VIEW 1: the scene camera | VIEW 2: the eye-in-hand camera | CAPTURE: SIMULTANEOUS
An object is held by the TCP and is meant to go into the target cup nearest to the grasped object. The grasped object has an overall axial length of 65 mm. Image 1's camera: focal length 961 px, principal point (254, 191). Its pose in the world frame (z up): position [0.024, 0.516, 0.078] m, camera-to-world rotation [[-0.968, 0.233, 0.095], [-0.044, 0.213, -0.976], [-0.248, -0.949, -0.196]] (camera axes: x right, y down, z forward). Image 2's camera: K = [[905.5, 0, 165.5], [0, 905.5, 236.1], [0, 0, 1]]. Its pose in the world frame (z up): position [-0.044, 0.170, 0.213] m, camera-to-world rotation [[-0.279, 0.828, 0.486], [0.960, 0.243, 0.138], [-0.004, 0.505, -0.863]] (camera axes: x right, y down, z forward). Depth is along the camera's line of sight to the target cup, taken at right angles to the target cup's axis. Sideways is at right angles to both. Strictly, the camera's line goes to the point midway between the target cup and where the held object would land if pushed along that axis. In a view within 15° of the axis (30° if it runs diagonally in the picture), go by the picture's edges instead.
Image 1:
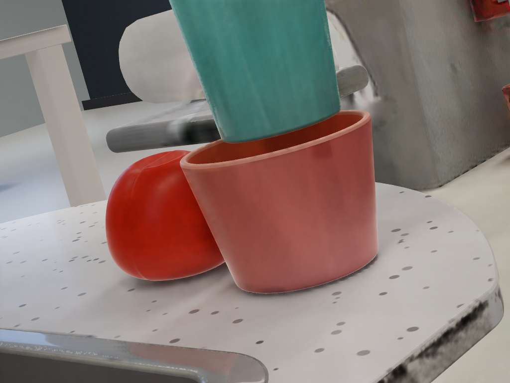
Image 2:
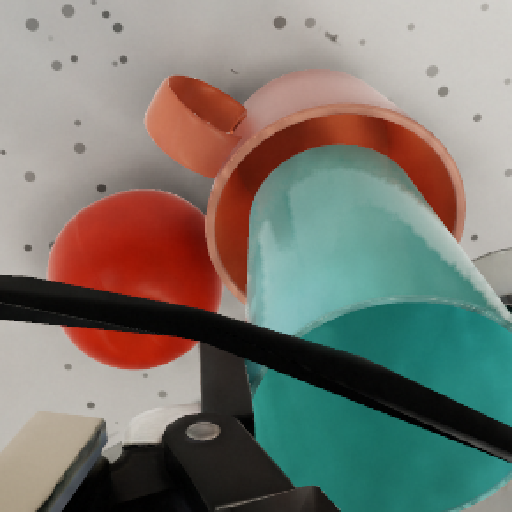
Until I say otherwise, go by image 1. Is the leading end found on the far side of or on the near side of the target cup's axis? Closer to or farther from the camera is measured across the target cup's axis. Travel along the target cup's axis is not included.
far side
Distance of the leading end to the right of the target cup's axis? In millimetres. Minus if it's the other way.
+3.1
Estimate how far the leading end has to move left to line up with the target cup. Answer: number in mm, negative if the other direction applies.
+3.1
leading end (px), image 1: (282, 126)
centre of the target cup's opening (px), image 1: (273, 136)
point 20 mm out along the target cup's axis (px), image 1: (257, 70)
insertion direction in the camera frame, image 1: [0.25, 0.95, 0.20]
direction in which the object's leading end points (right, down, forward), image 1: [0.26, 0.95, 0.19]
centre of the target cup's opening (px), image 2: (335, 226)
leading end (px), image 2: (332, 217)
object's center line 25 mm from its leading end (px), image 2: (351, 281)
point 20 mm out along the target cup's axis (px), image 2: (350, 275)
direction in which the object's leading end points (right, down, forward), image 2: [0.01, -0.52, 0.86]
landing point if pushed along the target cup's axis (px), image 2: (331, 213)
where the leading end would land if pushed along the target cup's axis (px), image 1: (283, 132)
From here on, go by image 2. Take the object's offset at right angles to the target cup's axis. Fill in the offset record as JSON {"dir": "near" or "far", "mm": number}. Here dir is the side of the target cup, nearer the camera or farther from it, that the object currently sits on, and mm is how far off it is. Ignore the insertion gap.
{"dir": "near", "mm": 3.6}
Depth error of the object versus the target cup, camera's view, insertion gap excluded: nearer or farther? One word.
nearer
